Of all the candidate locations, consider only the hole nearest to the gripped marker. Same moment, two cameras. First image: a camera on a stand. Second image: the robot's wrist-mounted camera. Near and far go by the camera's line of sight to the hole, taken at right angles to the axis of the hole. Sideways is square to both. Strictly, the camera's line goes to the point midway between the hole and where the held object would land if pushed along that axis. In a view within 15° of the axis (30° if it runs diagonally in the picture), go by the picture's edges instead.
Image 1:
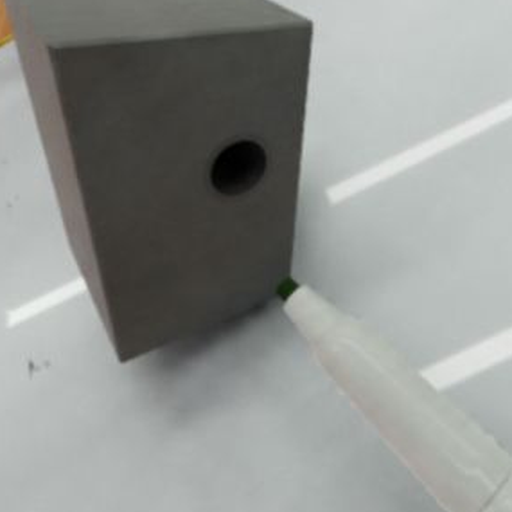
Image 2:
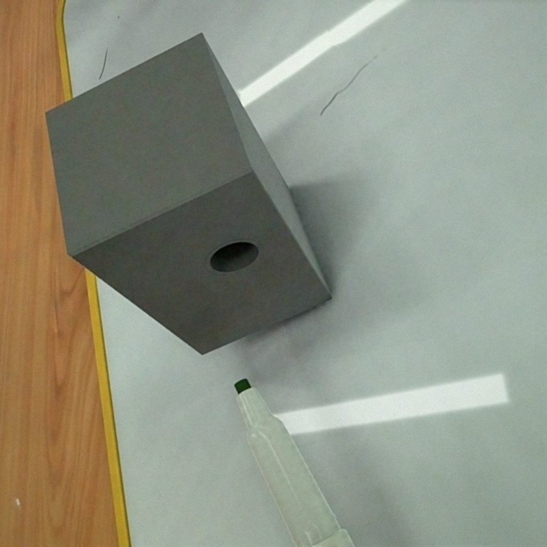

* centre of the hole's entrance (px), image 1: (239, 168)
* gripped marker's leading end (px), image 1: (284, 286)
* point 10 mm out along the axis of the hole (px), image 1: (269, 198)
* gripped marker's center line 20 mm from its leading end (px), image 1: (396, 399)
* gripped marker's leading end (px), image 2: (240, 382)
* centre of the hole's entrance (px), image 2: (234, 257)
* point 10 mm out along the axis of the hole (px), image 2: (247, 296)
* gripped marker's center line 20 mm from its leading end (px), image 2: (287, 476)
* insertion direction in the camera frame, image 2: [-0.29, -0.82, 0.50]
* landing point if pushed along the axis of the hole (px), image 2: (209, 274)
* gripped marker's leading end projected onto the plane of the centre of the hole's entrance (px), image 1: (202, 189)
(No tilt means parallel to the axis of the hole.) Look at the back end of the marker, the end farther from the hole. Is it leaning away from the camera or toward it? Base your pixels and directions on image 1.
Away
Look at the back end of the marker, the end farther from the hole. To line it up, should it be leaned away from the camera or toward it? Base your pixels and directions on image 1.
Toward it
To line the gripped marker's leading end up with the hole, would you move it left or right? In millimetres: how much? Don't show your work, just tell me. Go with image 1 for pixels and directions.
7 mm right
